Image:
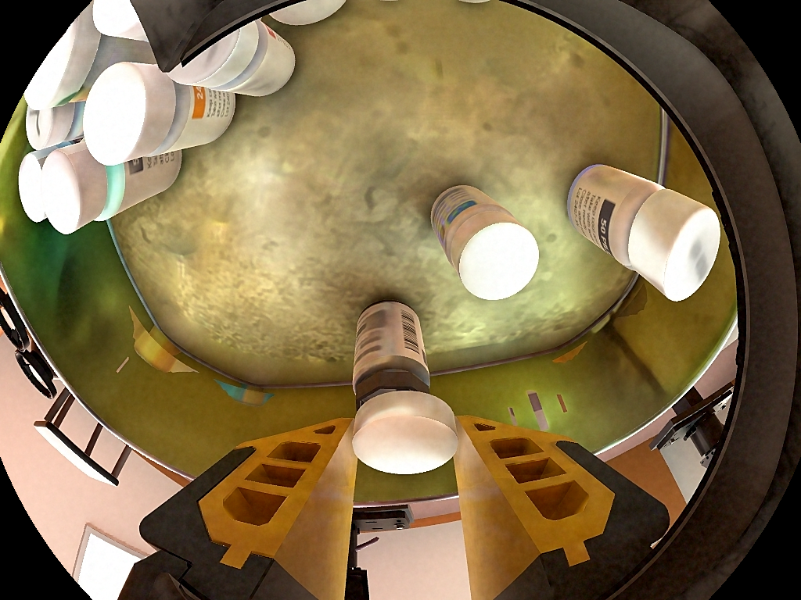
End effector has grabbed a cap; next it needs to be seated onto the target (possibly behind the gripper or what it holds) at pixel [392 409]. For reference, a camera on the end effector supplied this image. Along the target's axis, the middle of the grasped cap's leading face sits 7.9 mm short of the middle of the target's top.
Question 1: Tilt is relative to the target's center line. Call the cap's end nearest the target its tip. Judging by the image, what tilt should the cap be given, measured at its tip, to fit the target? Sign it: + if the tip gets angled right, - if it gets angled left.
-3.5°
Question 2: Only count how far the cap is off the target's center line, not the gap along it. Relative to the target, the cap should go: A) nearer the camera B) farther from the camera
B
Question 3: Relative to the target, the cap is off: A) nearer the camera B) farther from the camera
A
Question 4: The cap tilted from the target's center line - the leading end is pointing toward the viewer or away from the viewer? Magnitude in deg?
Away, 5.9°
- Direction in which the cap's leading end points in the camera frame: [0.00, -0.46, 0.89]
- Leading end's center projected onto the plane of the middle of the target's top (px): (403, 405)
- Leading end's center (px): (404, 424)
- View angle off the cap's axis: 51.3°
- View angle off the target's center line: 54.2°
